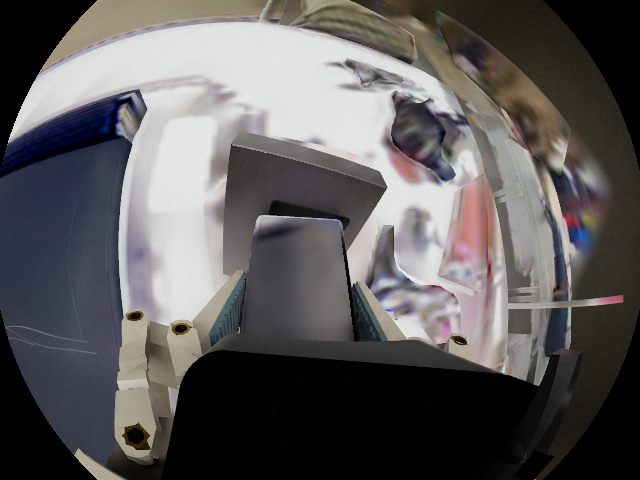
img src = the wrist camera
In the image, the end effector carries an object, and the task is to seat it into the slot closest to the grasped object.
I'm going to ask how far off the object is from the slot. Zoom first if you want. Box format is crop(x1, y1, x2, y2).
crop(190, 210, 390, 410)
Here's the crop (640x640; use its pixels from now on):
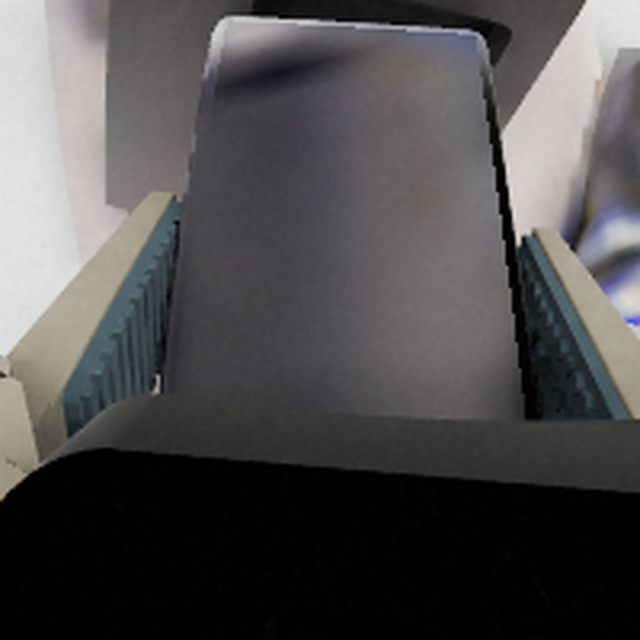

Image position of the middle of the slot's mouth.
(376, 40)

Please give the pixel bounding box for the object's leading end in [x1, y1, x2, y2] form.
[219, 11, 483, 101]

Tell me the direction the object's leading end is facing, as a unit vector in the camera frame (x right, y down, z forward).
[-0.05, -0.76, 0.64]

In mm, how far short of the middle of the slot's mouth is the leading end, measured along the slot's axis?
6.6 mm

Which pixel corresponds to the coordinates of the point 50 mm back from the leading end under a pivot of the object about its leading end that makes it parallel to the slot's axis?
(338, 271)

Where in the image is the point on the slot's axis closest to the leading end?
(376, 61)

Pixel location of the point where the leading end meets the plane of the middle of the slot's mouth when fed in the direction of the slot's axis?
(349, 37)

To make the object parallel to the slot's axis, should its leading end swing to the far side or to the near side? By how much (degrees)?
far side, 3°

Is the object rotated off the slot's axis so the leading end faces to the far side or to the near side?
near side

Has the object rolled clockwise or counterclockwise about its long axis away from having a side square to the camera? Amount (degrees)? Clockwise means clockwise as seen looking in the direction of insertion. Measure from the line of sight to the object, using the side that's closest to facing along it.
clockwise, 3°

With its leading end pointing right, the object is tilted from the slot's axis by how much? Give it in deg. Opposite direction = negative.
-1

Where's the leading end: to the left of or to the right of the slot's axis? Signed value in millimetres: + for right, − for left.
-5.9

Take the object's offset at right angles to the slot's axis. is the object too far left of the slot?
yes

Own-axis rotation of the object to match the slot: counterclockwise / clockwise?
clockwise

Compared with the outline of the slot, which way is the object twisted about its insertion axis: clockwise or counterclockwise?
It's twisted counterclockwise.

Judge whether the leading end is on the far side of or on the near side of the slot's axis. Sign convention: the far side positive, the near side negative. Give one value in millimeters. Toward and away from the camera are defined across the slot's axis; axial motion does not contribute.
-0.5

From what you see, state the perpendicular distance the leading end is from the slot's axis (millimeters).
5.9 mm
